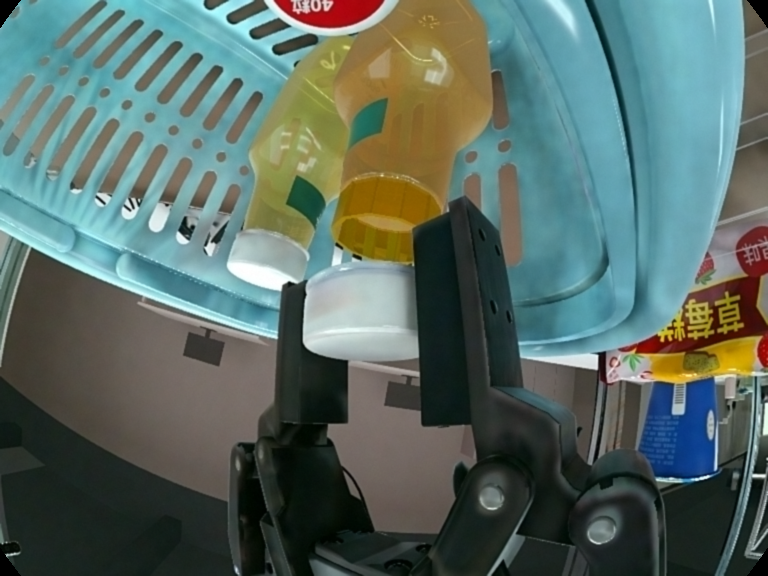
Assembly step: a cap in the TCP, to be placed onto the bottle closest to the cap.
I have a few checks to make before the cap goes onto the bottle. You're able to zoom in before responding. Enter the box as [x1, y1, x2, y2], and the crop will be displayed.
[290, 200, 500, 410]
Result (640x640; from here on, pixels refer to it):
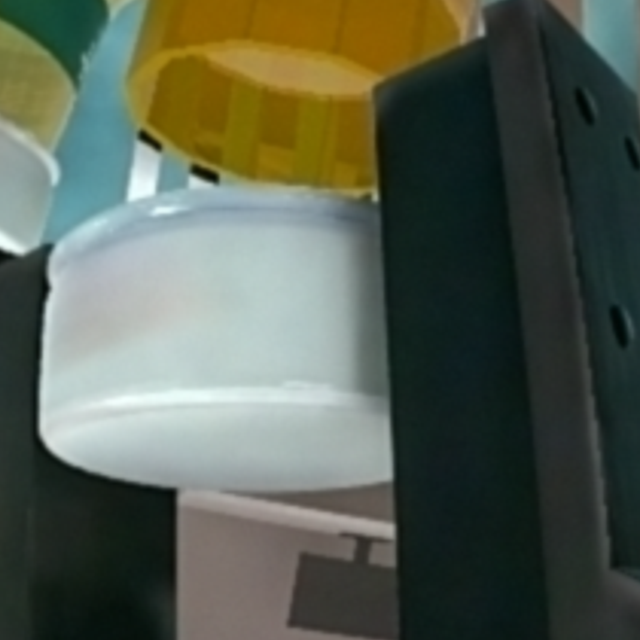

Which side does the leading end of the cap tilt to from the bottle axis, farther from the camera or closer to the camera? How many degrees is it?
6 degrees farther

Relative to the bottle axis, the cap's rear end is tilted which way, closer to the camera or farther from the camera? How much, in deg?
6 degrees closer

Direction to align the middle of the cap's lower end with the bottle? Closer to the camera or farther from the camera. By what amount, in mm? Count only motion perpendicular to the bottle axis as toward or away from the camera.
0.4 mm farther

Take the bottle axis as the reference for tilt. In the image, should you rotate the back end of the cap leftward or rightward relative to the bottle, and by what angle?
Leftward, 10°

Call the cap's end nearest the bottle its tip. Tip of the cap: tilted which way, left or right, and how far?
10° to the left

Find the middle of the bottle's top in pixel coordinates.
(283, 128)

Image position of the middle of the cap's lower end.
(255, 280)

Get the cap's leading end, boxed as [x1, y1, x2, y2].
[49, 181, 462, 346]

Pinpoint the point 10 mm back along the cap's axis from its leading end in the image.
(255, 381)

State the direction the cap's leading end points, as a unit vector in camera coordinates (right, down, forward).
[-0.01, -0.92, 0.40]

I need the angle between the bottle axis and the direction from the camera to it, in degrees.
64

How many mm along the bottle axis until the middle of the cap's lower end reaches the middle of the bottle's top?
16.3 mm

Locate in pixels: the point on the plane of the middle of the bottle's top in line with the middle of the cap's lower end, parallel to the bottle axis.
(285, 127)
